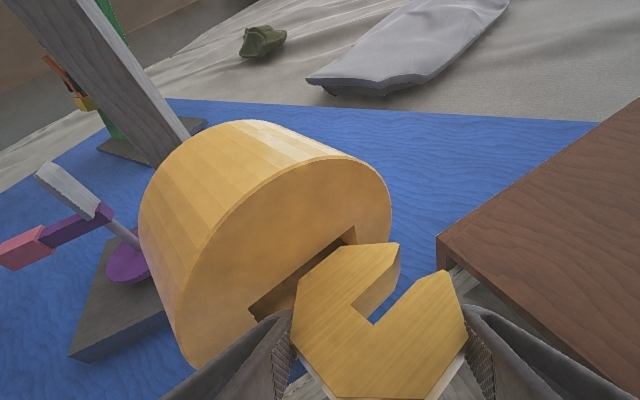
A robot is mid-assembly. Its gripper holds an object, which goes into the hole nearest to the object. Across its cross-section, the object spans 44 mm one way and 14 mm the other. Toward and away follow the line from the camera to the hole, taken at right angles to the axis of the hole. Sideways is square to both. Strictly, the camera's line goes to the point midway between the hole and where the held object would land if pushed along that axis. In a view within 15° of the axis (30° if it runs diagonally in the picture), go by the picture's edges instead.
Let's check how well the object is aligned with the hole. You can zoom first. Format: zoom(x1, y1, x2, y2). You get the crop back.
zoom(150, 50, 500, 400)
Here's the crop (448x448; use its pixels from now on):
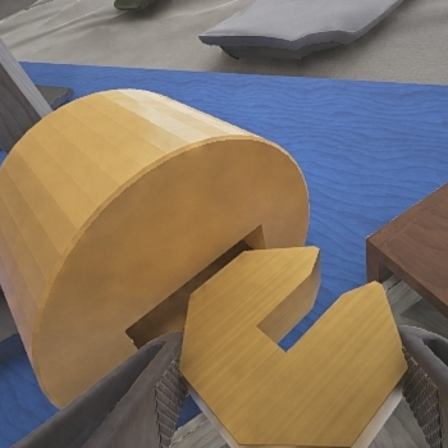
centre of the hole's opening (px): (205, 289)
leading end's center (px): (222, 288)
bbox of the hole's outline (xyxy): [124, 223, 267, 360]
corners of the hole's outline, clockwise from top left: (124, 331), (261, 223), (267, 257), (145, 360)
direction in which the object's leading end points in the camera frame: [-0.64, -0.37, 0.67]
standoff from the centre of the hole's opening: 4.4 mm
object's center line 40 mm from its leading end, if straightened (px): (355, 410)
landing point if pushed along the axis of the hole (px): (212, 279)
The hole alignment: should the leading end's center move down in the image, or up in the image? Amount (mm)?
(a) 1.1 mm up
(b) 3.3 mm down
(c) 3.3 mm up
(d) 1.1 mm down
b
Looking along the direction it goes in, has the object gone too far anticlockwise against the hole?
No
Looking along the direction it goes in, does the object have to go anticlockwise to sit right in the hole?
Yes
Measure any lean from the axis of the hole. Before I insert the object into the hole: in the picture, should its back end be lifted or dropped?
Dropped
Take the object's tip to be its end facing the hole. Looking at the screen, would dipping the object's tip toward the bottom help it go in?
No
